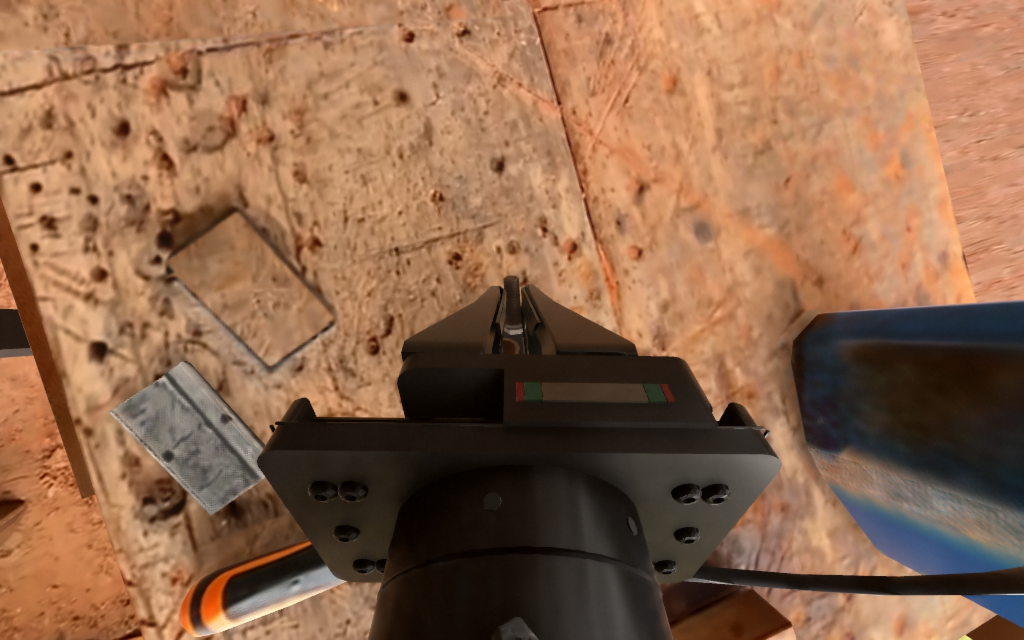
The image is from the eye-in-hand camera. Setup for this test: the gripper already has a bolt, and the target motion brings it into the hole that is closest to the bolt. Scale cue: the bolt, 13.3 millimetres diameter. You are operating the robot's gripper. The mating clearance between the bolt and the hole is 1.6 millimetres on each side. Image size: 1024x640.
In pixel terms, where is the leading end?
(514, 330)
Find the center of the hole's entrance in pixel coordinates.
(498, 350)
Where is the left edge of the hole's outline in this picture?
(481, 353)
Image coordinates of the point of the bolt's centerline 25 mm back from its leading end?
(511, 280)
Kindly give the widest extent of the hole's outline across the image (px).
34 px
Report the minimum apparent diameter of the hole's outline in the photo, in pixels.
21 px
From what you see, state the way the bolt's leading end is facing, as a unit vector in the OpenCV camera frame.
[0.07, 0.89, 0.44]
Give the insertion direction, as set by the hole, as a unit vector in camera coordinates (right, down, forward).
[0.13, 0.83, 0.54]
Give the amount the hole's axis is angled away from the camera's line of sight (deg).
53°
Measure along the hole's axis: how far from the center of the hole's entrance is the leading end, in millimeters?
8.0 mm
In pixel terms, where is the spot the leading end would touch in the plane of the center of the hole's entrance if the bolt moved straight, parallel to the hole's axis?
(516, 343)
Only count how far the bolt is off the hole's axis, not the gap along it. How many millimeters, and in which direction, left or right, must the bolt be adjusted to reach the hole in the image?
9.0 mm, left
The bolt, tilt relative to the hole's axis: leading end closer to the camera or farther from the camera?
Closer
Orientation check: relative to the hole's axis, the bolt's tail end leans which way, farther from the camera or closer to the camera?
Farther
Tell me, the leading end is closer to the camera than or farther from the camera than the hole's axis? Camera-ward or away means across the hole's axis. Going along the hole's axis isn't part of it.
Farther
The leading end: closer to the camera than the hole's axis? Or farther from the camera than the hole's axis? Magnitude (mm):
Farther, 2.7 mm
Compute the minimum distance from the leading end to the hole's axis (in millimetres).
9.4 mm
